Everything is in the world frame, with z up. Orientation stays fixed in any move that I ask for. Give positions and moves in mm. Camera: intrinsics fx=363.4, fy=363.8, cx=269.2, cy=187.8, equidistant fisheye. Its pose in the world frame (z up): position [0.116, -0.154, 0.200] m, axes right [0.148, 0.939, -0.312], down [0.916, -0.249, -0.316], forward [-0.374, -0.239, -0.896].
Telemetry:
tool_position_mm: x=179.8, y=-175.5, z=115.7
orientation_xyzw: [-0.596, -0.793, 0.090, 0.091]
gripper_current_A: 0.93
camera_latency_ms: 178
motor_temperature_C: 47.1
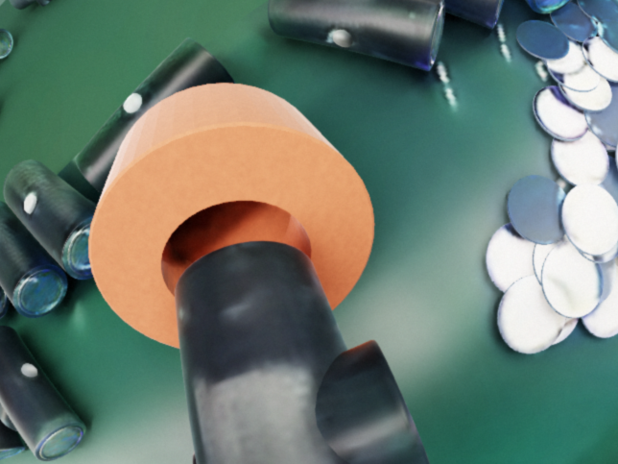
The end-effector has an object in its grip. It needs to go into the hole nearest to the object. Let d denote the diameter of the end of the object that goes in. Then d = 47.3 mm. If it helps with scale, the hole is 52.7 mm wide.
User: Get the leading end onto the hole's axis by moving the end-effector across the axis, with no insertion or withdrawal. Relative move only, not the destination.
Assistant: x=-1.5, y=-0.3, z=2.3

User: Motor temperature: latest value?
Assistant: 47.1 C
